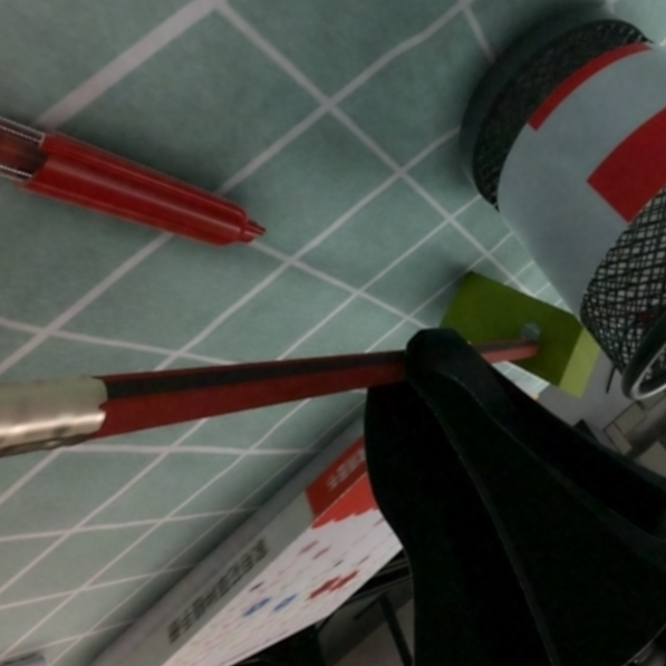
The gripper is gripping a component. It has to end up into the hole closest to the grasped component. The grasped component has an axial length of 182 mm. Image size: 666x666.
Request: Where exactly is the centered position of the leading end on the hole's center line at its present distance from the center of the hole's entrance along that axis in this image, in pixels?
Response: (527, 331)
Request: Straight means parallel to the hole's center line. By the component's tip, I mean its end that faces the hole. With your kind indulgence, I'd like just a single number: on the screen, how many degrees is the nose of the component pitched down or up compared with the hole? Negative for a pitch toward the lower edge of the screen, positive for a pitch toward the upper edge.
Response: +12°
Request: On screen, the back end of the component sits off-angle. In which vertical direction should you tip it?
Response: Up
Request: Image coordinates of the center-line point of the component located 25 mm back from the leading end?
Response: (508, 350)
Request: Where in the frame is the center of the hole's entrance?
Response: (529, 333)
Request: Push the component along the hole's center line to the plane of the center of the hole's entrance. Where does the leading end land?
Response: (532, 349)
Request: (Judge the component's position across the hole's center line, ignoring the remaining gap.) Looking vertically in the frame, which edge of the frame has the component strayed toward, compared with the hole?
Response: The bottom edge
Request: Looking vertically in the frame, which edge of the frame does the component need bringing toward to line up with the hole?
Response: The top edge
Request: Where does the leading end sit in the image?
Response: (529, 347)
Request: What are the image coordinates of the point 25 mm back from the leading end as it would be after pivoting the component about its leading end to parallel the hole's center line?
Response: (510, 335)
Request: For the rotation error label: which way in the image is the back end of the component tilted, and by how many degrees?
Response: Left, 3°
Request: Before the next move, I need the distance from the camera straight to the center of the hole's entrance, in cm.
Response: 22.2 cm
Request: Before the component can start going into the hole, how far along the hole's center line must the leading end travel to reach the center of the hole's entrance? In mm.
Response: 3.5 mm
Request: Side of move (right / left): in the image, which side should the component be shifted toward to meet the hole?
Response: Left
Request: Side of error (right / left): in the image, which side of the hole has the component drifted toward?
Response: Right
